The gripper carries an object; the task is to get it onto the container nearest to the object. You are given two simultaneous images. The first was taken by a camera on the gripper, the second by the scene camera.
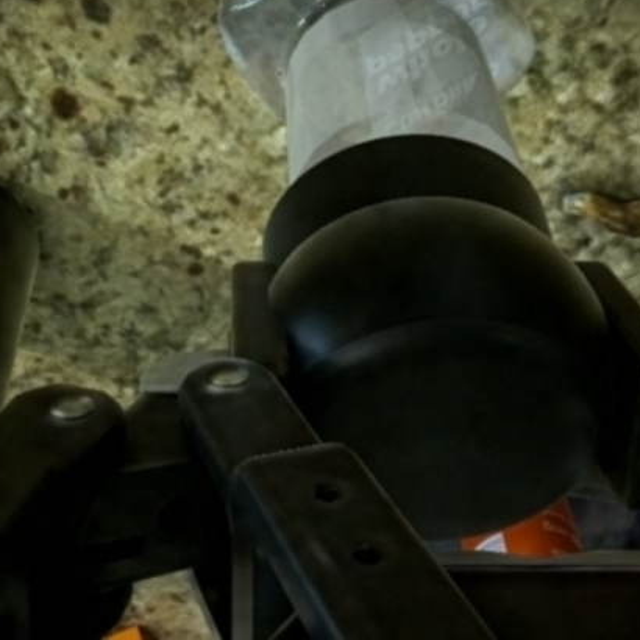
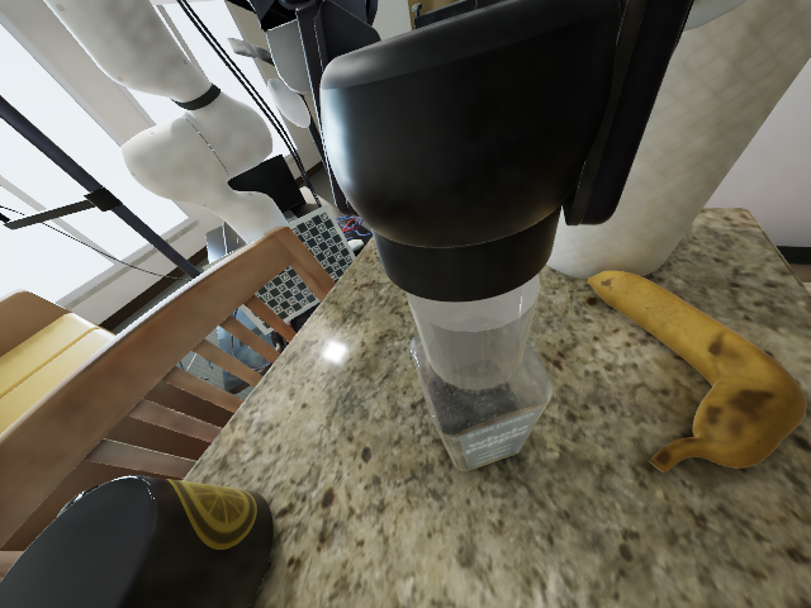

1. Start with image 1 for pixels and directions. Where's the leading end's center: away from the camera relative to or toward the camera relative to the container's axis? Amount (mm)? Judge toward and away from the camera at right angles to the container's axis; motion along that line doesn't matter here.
toward, 2 mm
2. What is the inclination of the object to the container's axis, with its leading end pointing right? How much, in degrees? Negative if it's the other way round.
-1
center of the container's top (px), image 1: (407, 204)
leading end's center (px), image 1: (402, 248)
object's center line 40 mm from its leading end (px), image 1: (439, 437)
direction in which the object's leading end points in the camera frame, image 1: [0.01, -0.61, 0.79]
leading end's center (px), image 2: (459, 241)
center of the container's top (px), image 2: (468, 278)
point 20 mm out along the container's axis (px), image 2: (465, 224)
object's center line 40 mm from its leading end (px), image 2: (449, 48)
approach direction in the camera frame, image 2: [0.23, 0.65, 0.73]
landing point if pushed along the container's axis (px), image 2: (462, 275)
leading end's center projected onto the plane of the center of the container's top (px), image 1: (394, 199)
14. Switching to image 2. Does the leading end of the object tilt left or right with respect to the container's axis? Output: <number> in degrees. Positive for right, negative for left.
-1
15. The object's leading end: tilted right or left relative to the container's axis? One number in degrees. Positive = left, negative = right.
1
